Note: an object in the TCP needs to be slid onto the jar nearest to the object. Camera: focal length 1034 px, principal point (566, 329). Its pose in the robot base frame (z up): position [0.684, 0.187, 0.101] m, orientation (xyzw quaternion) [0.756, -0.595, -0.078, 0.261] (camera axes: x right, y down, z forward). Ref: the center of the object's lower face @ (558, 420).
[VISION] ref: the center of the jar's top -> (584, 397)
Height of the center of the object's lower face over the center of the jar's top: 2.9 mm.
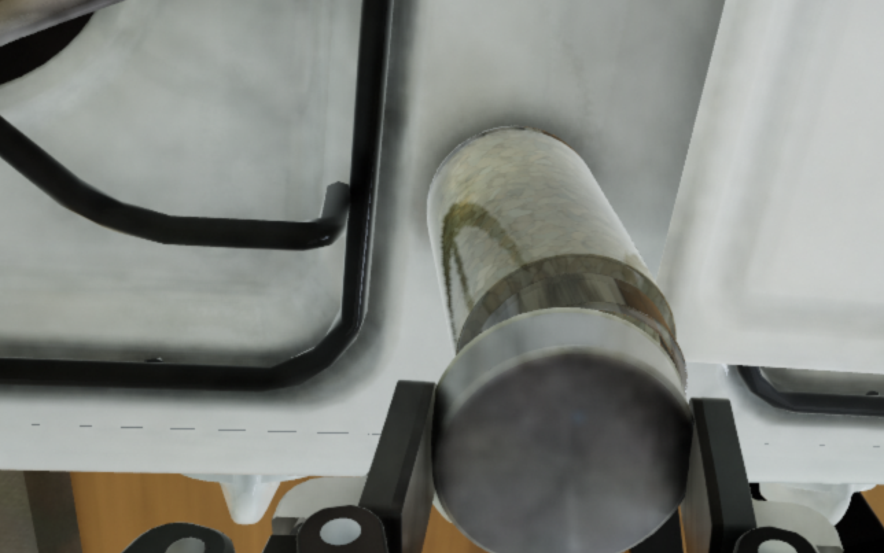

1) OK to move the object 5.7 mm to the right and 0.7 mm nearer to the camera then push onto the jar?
Not yet. Tilt the object's back end 4° to the right and 3° further from the camera, pivoting on its leading end. Then make that move, and slide it straight on.
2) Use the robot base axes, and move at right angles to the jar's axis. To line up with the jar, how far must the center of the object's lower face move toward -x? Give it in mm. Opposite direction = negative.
-3.7
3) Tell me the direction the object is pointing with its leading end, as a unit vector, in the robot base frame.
[-0.01, -0.08, -1.00]
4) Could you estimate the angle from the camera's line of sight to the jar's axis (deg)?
36
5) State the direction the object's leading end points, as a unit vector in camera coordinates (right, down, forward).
[-0.12, -0.47, 0.88]
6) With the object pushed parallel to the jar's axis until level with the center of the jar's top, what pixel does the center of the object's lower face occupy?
(555, 411)
